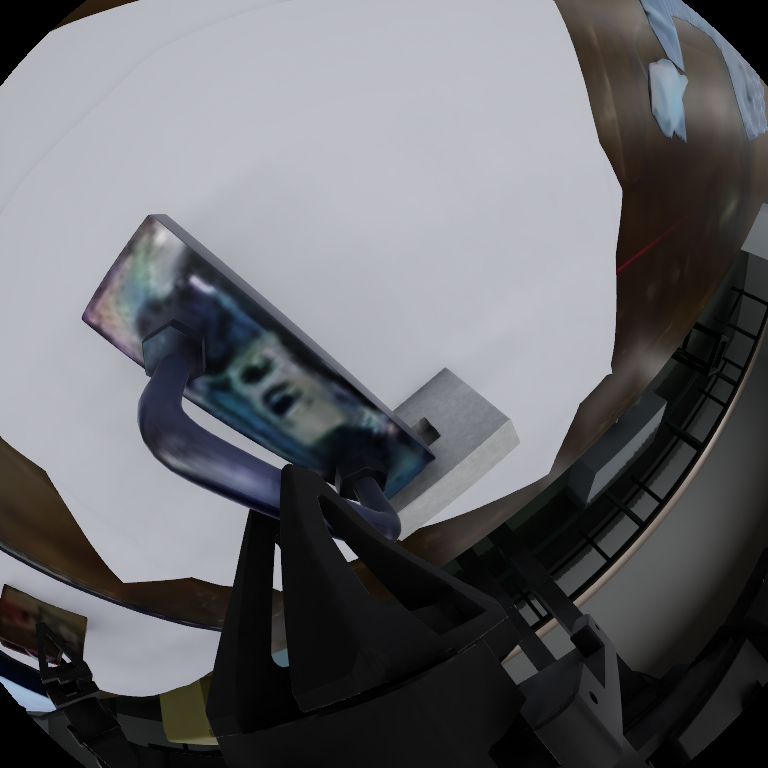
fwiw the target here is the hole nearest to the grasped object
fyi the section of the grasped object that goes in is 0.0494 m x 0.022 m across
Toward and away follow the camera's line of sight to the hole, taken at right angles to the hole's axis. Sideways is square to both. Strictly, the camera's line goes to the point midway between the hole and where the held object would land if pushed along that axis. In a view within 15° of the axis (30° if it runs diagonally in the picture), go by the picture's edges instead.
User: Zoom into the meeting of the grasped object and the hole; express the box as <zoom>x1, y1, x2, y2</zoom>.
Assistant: <zoom>150, 210, 530, 590</zoom>
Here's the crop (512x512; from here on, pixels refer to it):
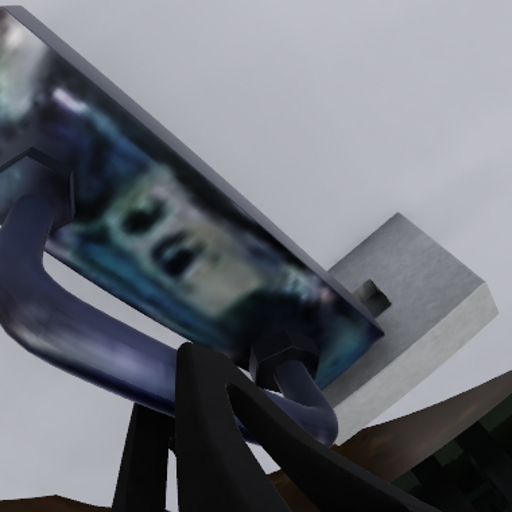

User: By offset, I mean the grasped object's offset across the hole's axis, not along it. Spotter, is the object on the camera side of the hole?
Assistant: Yes
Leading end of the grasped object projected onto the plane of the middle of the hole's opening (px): (344, 359)

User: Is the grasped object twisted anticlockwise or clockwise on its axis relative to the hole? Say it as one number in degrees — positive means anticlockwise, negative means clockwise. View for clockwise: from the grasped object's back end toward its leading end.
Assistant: -3

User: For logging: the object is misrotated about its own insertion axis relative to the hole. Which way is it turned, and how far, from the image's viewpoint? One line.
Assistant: clockwise 3 degrees
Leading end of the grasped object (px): (339, 354)
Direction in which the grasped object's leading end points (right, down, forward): [0.61, 0.54, 0.58]
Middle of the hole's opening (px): (342, 322)
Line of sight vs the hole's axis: 43 deg

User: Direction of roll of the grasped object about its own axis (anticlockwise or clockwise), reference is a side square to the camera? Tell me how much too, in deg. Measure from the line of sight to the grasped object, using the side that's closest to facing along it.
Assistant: Clockwise, 21 deg
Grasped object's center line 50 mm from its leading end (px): (267, 308)

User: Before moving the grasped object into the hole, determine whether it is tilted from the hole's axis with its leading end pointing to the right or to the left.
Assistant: Right
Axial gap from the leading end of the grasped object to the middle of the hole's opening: 5 mm
